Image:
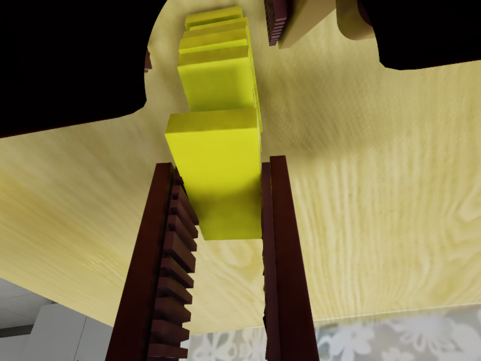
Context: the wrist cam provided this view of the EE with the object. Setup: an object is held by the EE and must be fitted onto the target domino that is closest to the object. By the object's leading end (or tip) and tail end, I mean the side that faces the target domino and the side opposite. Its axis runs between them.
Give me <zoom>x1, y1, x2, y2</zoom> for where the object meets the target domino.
<zoom>110, 0, 370, 260</zoom>
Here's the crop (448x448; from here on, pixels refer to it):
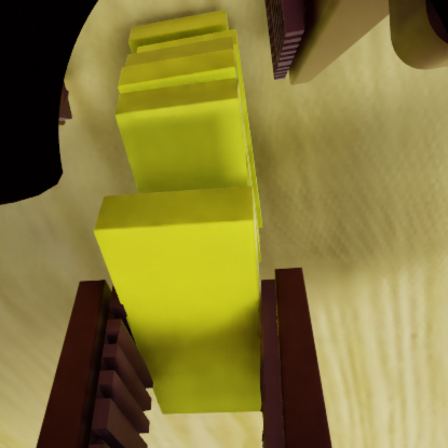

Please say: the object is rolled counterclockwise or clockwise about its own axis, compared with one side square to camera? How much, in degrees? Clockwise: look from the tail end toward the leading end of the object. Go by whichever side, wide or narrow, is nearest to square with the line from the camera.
counterclockwise, 11°

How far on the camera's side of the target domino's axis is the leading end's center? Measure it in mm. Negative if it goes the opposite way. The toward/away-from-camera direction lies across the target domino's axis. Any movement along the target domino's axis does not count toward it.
-0.5

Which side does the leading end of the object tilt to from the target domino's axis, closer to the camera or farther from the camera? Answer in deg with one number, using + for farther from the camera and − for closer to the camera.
0

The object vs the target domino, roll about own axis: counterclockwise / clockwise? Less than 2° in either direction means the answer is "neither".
neither

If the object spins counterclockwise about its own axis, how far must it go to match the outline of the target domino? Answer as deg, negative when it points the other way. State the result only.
1

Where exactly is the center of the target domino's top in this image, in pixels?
[198, 217]

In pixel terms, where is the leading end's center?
[200, 304]

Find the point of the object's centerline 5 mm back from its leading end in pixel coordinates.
[198, 327]

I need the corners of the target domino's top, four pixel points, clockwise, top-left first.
[112, 114], [240, 96], [260, 292], [170, 301]

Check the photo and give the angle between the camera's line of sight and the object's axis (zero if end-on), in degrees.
48°

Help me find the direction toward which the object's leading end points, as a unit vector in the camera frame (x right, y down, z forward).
[0.03, -0.75, 0.66]

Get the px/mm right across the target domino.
5.2

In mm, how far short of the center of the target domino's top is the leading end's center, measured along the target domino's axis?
21.6 mm

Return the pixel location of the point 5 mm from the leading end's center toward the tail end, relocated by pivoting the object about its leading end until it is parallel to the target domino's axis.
[200, 327]

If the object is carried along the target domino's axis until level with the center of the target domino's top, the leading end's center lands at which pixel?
[200, 220]
